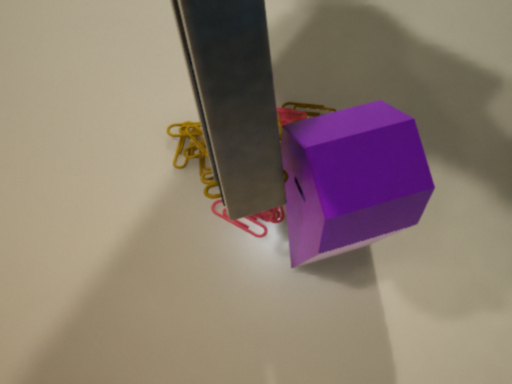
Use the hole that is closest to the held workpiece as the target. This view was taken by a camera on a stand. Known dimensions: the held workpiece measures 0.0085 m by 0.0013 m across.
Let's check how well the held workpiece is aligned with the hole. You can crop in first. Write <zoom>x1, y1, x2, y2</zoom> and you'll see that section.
<zoom>190, 100, 330, 240</zoom>
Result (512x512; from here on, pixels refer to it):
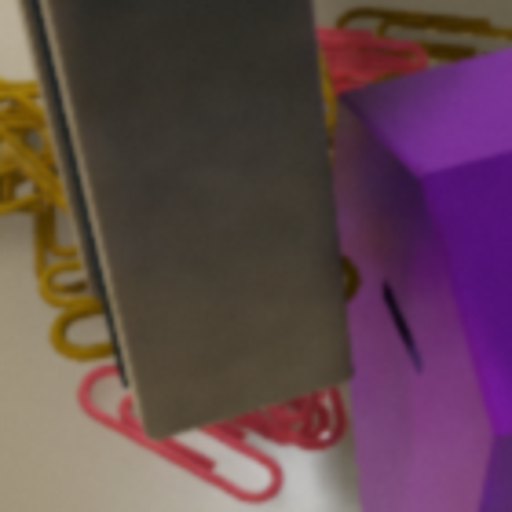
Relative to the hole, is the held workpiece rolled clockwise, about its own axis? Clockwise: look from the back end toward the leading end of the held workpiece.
no
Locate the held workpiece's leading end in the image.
[358, 269]
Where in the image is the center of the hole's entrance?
[402, 327]
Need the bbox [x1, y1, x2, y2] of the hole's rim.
[382, 280, 422, 374]
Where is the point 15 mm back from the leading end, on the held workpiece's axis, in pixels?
[204, 308]
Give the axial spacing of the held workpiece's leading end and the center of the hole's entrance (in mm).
1.9 mm
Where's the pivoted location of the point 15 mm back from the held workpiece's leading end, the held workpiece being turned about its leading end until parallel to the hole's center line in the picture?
[205, 311]
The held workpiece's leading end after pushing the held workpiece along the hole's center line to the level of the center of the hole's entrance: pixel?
[377, 264]
